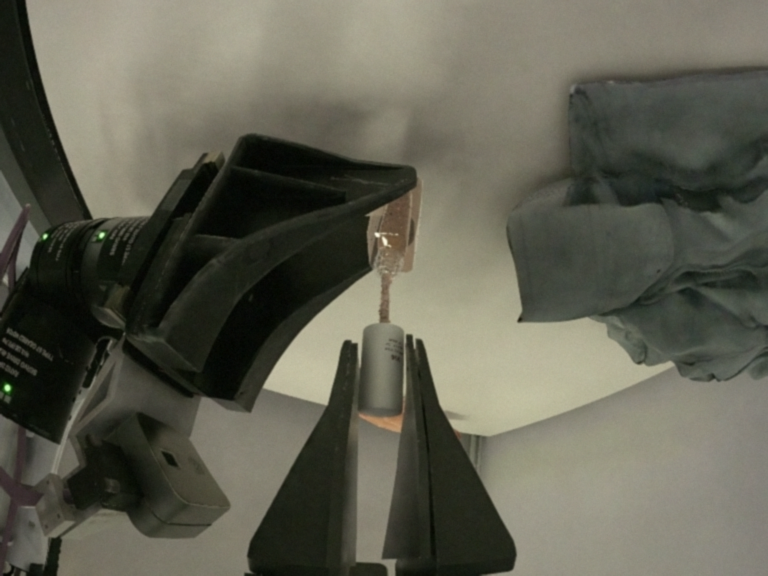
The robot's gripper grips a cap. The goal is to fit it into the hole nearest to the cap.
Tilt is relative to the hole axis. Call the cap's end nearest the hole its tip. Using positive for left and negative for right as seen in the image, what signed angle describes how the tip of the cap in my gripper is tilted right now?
6°

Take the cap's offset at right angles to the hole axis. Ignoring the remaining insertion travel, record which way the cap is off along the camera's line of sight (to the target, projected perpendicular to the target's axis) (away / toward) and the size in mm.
Toward, 2 mm

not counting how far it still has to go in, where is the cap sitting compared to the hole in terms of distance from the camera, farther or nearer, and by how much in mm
nearer, 2 mm

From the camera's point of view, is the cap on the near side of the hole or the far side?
The near side.
